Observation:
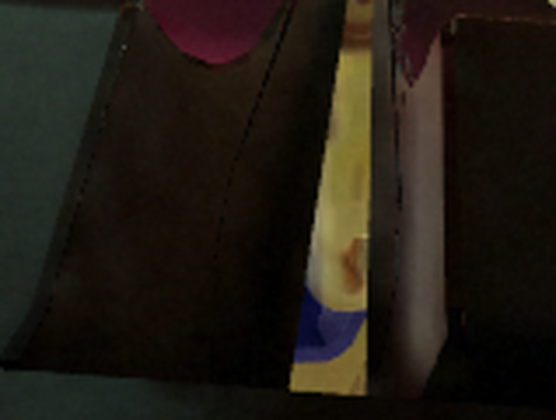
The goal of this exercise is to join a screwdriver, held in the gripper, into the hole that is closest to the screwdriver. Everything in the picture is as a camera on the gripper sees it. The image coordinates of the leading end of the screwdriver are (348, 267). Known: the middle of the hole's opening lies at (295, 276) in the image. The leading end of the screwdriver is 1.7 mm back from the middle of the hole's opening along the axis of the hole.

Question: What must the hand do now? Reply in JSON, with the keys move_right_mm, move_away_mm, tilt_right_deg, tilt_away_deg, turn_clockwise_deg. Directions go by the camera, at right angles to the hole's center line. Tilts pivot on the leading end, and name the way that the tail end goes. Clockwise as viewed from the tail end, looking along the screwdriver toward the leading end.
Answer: {"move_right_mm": -8.9, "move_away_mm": -2.6, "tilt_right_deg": 6, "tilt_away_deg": -3, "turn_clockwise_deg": 0}
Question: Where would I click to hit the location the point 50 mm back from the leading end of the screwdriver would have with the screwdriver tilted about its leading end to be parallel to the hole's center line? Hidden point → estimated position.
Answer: (386, 96)
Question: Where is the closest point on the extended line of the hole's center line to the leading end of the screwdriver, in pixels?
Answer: (296, 271)
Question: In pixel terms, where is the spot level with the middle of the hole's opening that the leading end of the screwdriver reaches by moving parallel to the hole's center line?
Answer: (347, 272)
